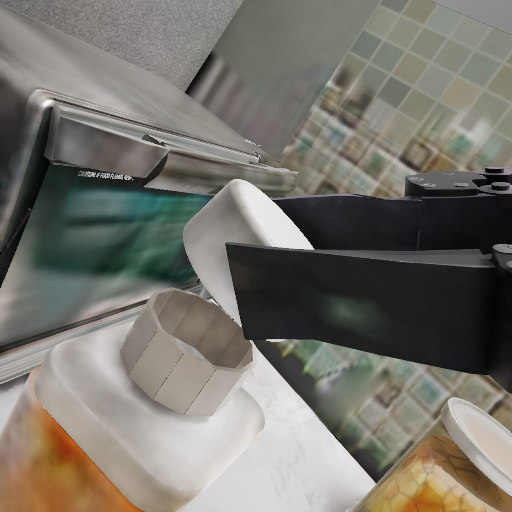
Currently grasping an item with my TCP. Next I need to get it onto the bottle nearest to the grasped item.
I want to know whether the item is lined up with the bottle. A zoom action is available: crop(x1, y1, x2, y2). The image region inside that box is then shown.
crop(130, 200, 380, 450)
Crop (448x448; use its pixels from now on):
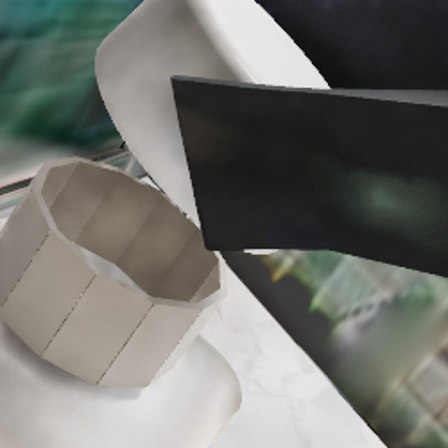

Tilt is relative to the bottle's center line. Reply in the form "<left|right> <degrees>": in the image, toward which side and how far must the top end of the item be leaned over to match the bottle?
left 15

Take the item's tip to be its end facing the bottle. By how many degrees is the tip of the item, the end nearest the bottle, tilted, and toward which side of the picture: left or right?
15° to the left
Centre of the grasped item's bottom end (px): x=188, y=146
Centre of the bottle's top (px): x=134, y=228
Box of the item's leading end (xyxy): [89, 43, 277, 258]
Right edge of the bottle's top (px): x=228, y=291
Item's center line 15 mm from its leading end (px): x=258, y=87
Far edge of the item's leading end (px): x=211, y=113
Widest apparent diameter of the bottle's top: 224 px
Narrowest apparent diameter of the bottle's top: 103 px
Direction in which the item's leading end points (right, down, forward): [-0.73, 0.62, 0.27]
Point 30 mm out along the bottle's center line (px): x=233, y=82
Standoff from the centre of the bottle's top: 17 mm
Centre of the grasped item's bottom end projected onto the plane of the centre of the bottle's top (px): x=133, y=227
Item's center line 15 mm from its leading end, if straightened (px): x=239, y=71
